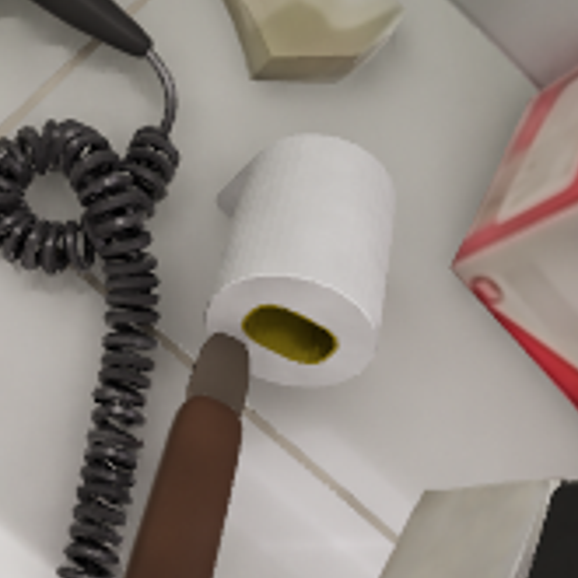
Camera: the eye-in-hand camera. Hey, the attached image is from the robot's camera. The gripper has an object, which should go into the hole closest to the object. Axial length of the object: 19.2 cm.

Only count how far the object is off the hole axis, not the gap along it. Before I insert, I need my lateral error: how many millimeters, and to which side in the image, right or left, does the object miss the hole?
14 mm, left
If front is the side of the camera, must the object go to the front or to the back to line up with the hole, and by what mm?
To the front, 5 mm.
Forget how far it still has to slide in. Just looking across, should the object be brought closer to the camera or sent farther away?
closer
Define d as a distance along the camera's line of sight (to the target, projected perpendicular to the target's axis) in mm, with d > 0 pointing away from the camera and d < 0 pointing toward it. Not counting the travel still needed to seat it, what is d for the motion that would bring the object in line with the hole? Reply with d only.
-5
